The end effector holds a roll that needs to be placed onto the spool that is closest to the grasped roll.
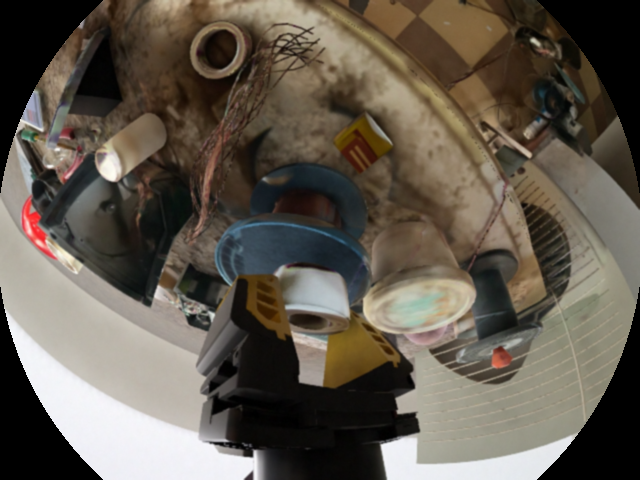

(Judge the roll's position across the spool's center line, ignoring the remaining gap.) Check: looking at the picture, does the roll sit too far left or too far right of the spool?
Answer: Too far right

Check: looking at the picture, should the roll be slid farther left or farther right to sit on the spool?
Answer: Farther left

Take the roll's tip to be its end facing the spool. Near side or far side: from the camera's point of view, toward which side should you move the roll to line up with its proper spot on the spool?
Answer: Far side
